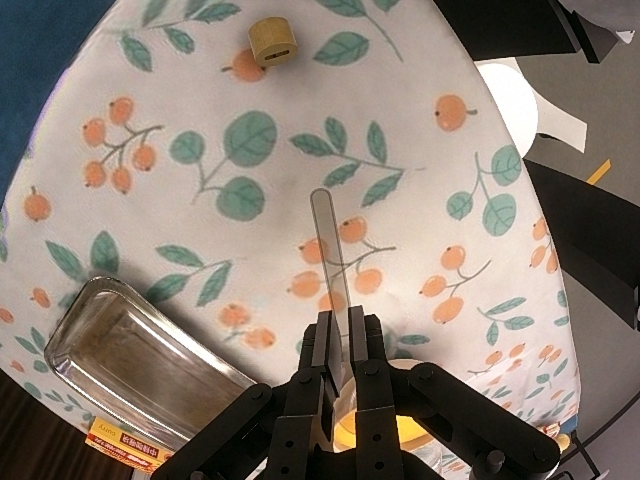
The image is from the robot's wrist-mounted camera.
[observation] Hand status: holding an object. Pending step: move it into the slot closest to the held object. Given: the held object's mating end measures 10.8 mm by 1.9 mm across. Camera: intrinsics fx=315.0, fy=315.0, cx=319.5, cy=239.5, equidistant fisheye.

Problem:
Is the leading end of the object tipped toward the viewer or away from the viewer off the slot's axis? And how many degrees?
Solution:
Away, 7.3 degrees
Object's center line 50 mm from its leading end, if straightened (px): (347,284)
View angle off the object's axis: 78.3 degrees
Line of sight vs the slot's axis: 60.1 degrees
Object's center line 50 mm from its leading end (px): (337,289)
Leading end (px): (318,188)
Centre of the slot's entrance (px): (276,55)
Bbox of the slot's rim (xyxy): [264, 50, 289, 60]
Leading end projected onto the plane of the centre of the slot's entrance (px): (279,60)
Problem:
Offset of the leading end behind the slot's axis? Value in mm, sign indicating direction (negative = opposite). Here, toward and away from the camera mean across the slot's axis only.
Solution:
6.6
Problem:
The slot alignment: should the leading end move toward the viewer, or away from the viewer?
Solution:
Toward
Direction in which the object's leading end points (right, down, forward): [-0.18, -0.98, 0.04]
